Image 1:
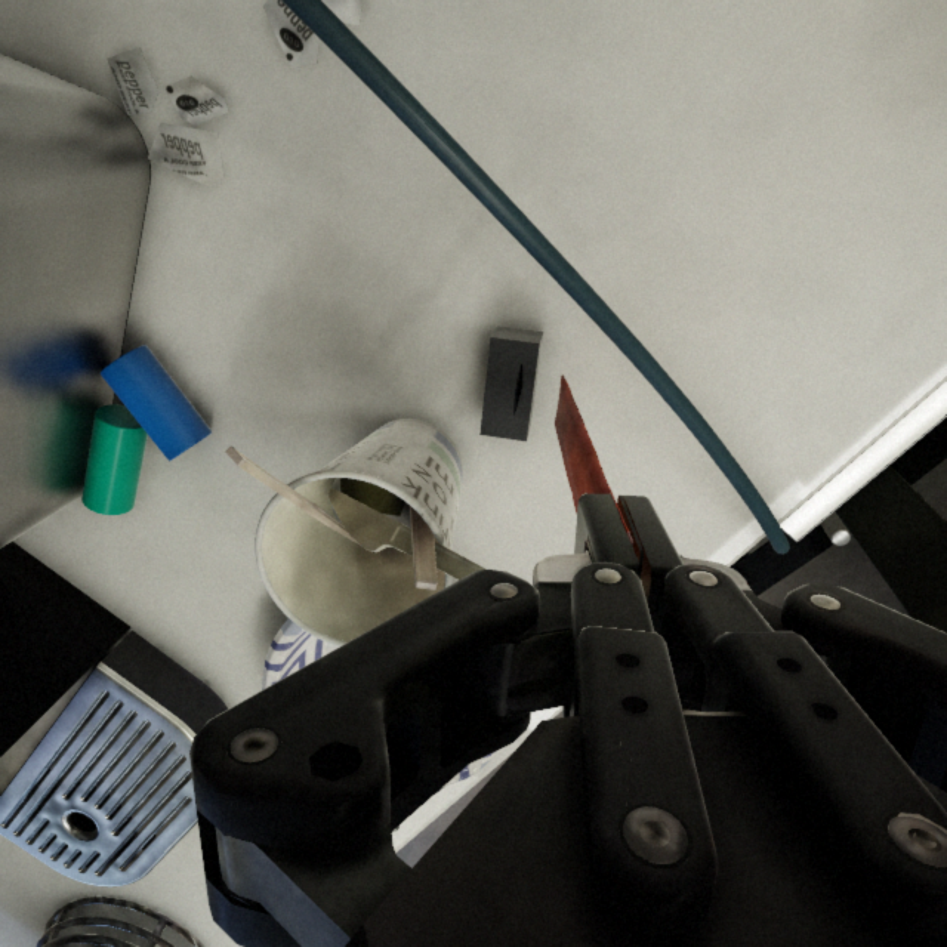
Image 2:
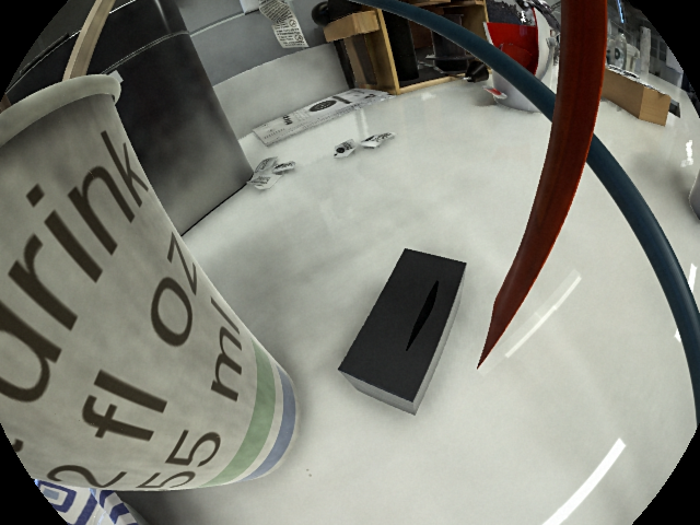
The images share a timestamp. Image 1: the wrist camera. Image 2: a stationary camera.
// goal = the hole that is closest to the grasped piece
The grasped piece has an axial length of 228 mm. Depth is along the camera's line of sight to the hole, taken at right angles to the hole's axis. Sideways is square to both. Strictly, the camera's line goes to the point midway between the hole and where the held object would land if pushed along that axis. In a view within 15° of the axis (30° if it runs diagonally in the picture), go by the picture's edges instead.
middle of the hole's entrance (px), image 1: (518, 390)
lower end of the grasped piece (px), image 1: (558, 399)
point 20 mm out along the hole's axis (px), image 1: (514, 401)
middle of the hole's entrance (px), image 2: (424, 313)
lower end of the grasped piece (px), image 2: (488, 331)
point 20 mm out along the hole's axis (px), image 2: (423, 274)
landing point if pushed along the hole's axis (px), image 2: (486, 335)
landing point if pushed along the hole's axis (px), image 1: (558, 397)

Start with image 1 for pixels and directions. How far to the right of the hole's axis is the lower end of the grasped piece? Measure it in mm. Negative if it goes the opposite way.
20.5

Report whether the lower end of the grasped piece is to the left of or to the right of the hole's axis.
right

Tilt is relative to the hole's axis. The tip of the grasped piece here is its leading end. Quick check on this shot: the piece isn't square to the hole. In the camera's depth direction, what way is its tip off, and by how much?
Away from the camera, 8°

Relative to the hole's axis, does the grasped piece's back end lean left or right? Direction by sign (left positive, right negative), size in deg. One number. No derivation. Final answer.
-4

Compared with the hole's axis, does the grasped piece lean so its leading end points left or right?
left

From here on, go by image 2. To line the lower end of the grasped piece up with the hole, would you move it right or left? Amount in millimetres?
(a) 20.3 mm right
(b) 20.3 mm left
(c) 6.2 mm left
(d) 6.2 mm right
b

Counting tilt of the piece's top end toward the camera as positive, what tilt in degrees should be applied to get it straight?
7°

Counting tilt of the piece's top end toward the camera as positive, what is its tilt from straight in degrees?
-7°
